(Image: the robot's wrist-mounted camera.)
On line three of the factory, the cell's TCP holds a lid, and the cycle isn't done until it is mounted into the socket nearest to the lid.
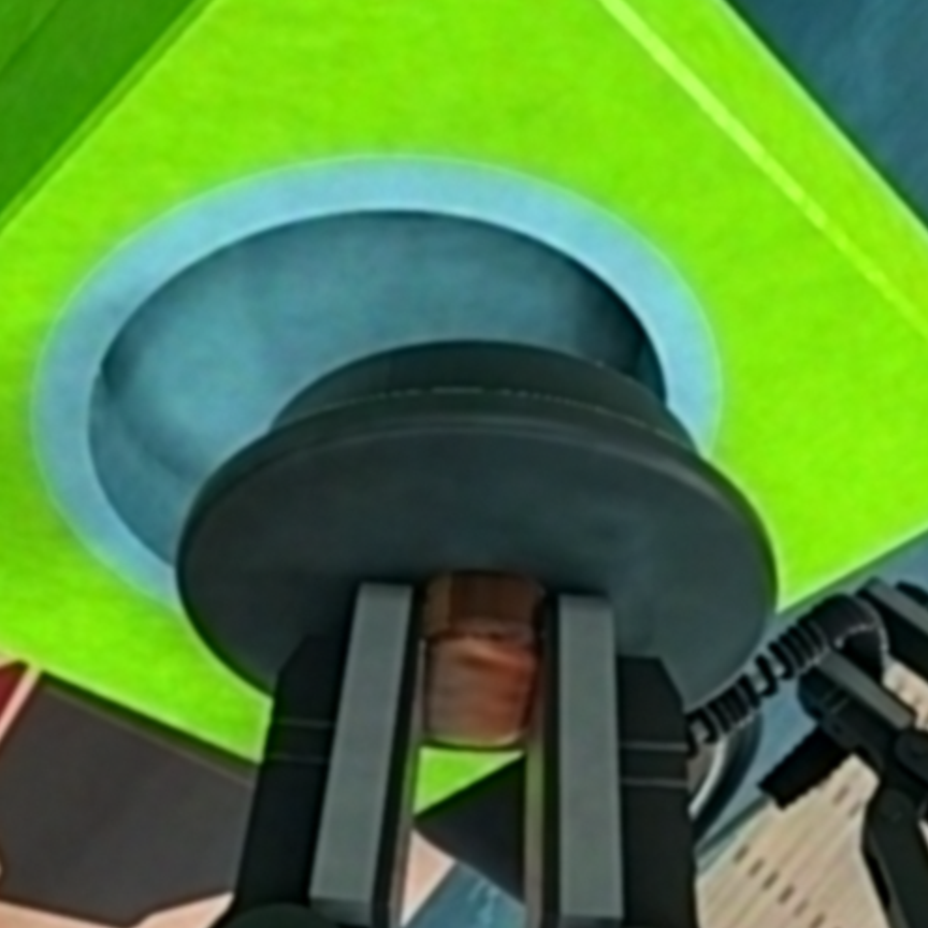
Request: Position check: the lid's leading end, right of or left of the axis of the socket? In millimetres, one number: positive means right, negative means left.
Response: 10.2
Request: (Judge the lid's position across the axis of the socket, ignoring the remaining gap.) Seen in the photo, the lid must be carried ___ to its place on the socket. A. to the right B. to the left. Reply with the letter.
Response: B
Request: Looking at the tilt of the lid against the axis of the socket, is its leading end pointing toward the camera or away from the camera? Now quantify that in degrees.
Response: toward, 4°
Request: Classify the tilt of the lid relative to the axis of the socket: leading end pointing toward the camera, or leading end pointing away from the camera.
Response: toward
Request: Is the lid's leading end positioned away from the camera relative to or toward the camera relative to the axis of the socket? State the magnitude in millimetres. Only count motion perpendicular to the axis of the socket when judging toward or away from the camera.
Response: away, 3.6 mm
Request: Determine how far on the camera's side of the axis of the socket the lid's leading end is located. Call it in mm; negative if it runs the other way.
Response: -3.6
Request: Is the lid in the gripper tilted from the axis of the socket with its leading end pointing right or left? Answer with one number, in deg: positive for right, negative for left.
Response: 8
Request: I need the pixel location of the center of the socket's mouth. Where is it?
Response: (381, 448)
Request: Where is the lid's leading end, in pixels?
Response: (479, 494)
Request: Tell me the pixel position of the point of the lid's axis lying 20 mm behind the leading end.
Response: (470, 650)
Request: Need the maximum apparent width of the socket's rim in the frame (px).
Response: 579 px
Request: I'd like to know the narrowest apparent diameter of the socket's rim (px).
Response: 411 px
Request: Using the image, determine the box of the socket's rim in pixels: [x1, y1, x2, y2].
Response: [87, 209, 666, 620]
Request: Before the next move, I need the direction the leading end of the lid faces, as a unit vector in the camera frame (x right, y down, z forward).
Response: [0.06, -0.85, 0.53]
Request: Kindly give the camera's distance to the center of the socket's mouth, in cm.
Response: 16.1 cm
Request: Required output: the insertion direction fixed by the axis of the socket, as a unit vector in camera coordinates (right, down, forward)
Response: [-0.07, -0.80, 0.59]
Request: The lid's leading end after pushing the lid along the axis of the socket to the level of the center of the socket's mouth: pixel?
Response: (475, 461)
